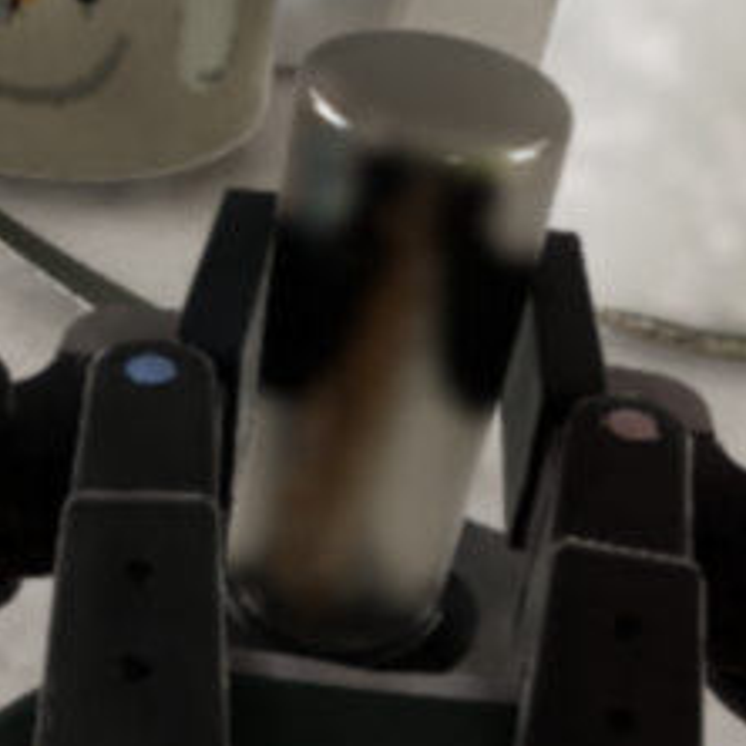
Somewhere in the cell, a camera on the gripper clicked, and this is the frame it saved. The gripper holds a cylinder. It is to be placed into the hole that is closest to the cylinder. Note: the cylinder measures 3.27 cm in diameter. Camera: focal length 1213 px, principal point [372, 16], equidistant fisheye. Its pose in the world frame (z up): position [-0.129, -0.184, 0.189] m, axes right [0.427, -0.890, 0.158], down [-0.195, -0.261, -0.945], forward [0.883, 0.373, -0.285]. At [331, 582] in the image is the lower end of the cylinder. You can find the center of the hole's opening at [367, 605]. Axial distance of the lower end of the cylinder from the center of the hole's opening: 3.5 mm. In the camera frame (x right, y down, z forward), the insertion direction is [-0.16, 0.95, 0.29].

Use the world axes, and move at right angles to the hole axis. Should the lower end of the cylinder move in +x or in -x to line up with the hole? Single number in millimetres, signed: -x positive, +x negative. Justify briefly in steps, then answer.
Move right ≈ 5.8 mm, along [0.32, -0.95, 0.00]
Move away from the camera ≈ 0.2 mm, along [0.95, 0.32, 0.00]
x: 5.8 × 0.32 + 0.2 × 0.95 = 2.0 mm
So: -2.0
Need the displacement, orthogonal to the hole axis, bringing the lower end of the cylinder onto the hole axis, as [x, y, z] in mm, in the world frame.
[2.0, -5.4, 0.0]
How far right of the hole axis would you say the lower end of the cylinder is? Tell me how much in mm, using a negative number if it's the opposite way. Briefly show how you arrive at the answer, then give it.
Bottom at [331, 582], hole at [367, 605]
Gap along the axis ≈ 3.5 mm
Pushed straight in, it lands at [328, 598]
Its miss has a component of 39.3 px left
Scale that way ≈ 6.82 px/mm
Offset = 39.3 / 6.82 = 5.8 mm
So: -5.8
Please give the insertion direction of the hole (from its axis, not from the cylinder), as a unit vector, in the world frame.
[0.00, 0.00, -1.00]
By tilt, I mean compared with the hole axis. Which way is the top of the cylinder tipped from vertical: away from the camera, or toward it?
toward
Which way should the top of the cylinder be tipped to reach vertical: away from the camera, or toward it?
away
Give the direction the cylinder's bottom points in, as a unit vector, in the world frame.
[0.07, 0.04, -1.00]
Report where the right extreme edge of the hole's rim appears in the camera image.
[479, 625]
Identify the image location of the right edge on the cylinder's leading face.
[442, 604]
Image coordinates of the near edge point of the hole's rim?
[351, 685]
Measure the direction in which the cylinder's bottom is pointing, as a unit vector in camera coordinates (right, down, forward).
[-0.16, 0.92, 0.36]
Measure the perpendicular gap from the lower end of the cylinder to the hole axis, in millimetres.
5.8 mm
